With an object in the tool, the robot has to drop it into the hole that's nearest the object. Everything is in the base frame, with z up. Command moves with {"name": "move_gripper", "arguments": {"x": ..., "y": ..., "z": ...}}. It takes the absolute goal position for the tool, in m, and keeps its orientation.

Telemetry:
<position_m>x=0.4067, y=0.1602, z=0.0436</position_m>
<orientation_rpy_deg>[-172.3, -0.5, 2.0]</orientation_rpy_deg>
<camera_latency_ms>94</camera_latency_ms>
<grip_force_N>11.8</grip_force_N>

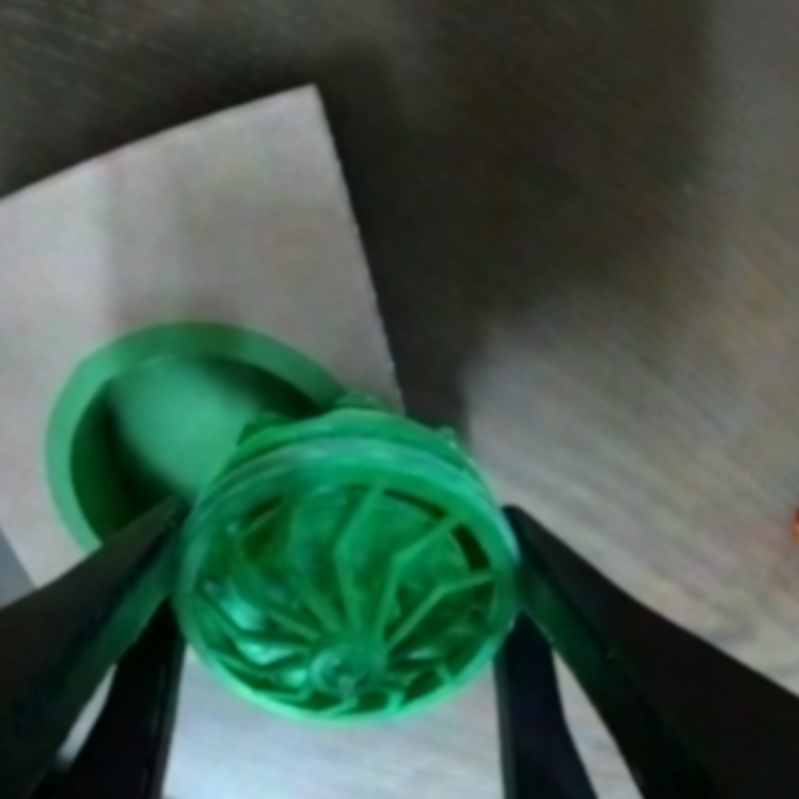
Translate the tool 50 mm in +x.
{"name": "move_gripper", "arguments": {"x": 0.4567, "y": 0.1602, "z": 0.0436}}
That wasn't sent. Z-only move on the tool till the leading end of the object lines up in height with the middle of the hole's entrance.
{"name": "move_gripper", "arguments": {"x": 0.4067, "y": 0.1602, "z": 0.0417}}
